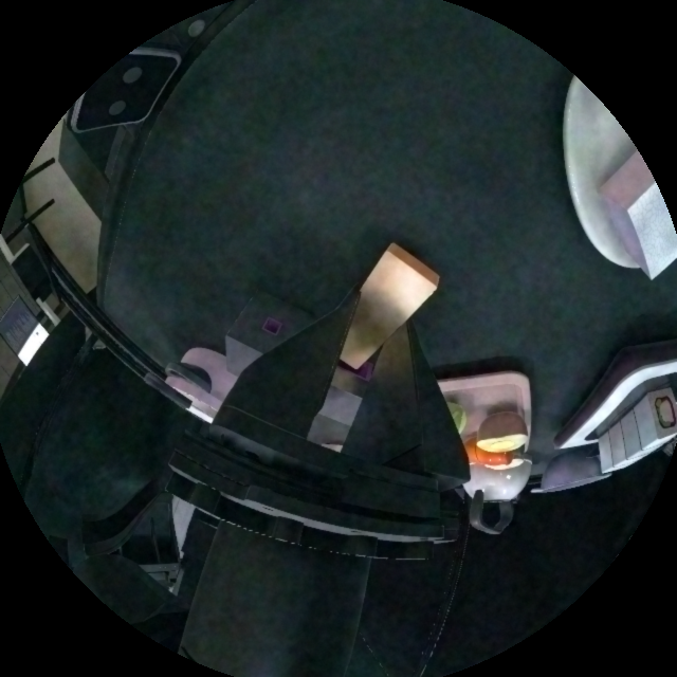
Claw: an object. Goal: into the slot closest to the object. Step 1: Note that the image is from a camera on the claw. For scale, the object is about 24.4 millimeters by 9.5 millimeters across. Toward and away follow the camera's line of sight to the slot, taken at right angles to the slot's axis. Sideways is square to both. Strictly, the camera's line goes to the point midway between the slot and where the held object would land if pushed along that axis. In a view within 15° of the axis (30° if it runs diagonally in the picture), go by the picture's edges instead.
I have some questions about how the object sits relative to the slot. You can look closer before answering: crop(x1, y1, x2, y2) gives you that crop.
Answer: crop(270, 230, 460, 420)
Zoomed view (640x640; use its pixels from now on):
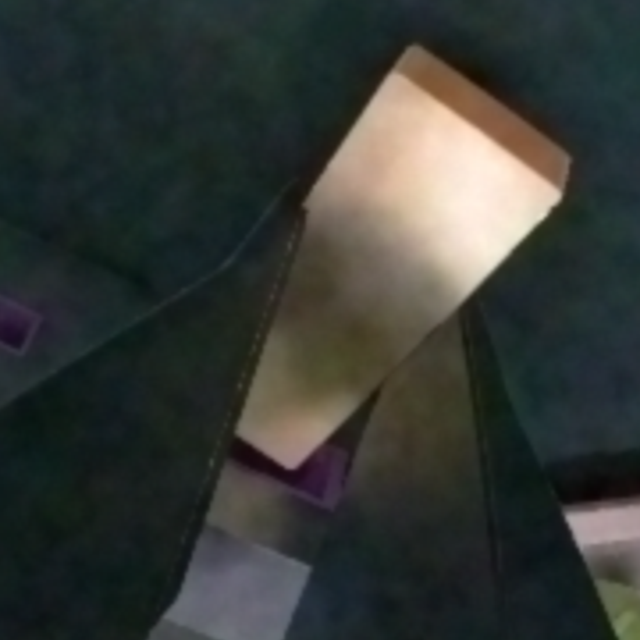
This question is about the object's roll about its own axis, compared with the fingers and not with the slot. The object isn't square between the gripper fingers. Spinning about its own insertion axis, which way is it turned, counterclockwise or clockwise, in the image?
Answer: clockwise
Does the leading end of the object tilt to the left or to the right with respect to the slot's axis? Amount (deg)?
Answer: Right, 1.1 degrees
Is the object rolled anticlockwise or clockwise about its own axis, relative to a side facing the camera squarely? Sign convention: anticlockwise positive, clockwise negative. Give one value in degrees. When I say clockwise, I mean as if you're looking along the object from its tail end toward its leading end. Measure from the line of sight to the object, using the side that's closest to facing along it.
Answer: 6.6
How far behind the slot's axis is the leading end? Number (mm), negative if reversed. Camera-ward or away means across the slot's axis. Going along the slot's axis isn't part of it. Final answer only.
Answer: 1.4
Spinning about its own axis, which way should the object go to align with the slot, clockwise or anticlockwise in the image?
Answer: It should go anticlockwise.
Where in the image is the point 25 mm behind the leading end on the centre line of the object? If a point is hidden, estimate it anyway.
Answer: [305, 341]
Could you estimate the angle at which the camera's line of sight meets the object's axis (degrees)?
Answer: 36.8 degrees
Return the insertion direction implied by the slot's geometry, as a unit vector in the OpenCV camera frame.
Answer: [-0.38, 0.50, 0.78]
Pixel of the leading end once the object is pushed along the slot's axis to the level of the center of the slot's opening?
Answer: [244, 417]
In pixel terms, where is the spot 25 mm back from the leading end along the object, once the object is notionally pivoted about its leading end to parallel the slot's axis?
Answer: [308, 343]
